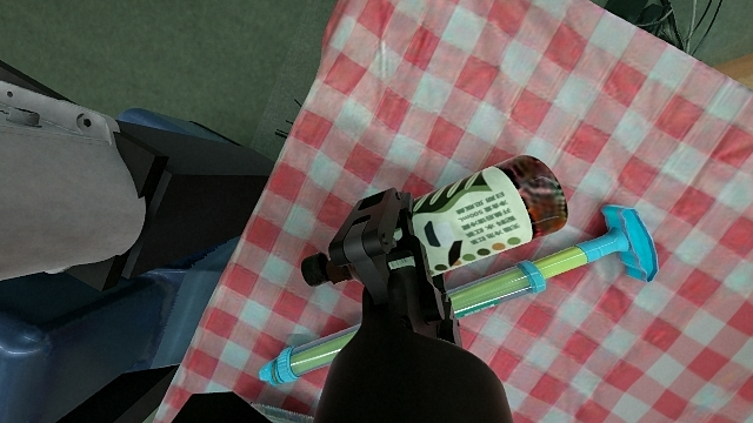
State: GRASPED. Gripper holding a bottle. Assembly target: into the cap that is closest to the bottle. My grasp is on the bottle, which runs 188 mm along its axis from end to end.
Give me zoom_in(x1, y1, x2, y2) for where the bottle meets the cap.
zoom_in(290, 210, 410, 330)
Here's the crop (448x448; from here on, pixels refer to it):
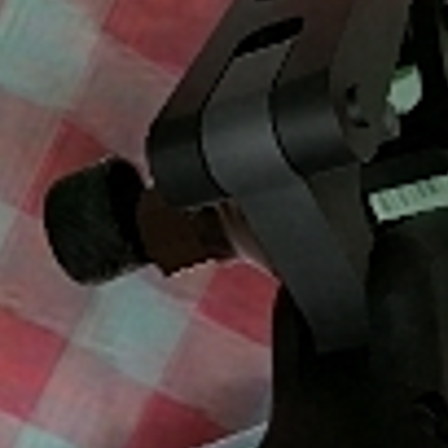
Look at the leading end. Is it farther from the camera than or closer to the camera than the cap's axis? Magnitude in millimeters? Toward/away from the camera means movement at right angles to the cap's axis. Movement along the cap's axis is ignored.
Can't tell exactly from this view: probably between 6 mm closer and 6 mm farther. A closer look or another angle would help.
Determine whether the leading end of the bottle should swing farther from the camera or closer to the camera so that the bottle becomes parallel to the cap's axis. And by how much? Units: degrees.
Closer, 4 degrees
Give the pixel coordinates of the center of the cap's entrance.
[133, 208]
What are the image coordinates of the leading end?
[160, 232]
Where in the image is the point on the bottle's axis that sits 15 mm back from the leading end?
[213, 211]
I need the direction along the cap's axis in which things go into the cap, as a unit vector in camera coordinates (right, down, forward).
[-0.91, 0.41, 0.11]
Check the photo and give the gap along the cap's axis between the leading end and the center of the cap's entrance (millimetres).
3 mm
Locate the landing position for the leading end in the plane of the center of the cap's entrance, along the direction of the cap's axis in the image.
[149, 237]
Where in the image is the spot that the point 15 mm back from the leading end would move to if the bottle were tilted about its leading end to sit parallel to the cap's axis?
[214, 209]
